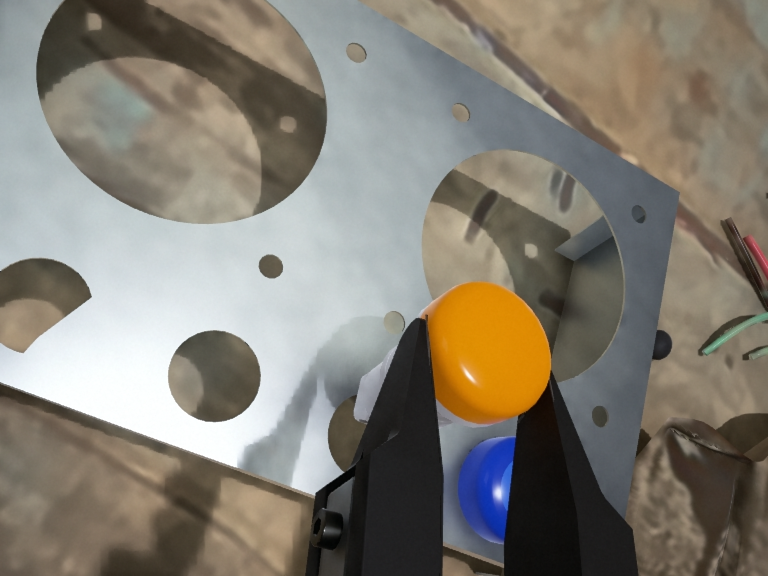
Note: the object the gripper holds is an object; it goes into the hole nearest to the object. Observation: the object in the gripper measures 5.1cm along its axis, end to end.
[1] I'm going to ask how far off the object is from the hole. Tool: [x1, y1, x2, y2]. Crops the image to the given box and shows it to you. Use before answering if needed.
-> [260, 320, 500, 560]
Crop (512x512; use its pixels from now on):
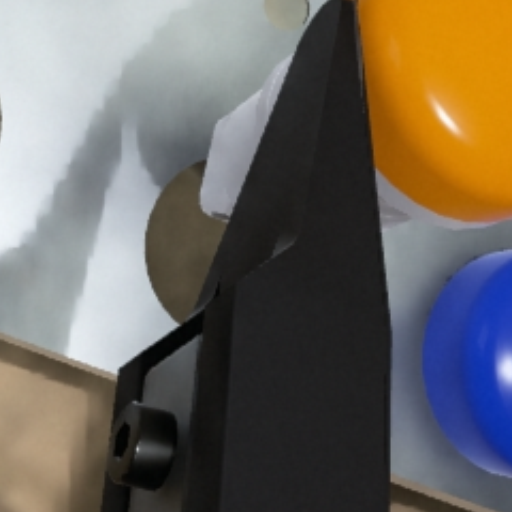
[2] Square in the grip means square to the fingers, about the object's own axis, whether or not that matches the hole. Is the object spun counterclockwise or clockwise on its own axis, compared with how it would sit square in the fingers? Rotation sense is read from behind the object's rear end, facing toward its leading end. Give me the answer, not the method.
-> Clockwise
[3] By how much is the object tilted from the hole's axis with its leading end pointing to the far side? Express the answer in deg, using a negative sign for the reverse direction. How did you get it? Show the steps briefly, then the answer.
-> Leading end at (254, 187)
30 mm back along its center line: (396, 110)
If it were straight, that would be at (379, 159)
The difference has a component of 27.4 px to the far side
At about 9.01 px/mm, that's 27.4 / 9.01 = 3.0 mm
Its rear end leans asin(3.0 / 30) = 6° that way, so its leading end points to the near side
So: -6
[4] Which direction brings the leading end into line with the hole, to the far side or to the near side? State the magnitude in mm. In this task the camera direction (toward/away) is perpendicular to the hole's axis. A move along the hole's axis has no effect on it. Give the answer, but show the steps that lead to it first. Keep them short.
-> Leading end at (254, 187), hole at (231, 248)
Gap along the axis ≈ 7.7 mm
Pushed straight in, it lands at (228, 192)
Its miss has a component of 6.3 px to the far side
Scale that way ≈ 7.86 px/mm
Offset = 6.3 / 7.86 = 0.8 mm
So: Near side, 0.8 mm
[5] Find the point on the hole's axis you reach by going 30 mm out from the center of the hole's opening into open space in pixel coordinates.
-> (348, 232)
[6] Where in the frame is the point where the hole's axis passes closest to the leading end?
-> (257, 245)
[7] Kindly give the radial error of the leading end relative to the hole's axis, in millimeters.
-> 6.4 mm
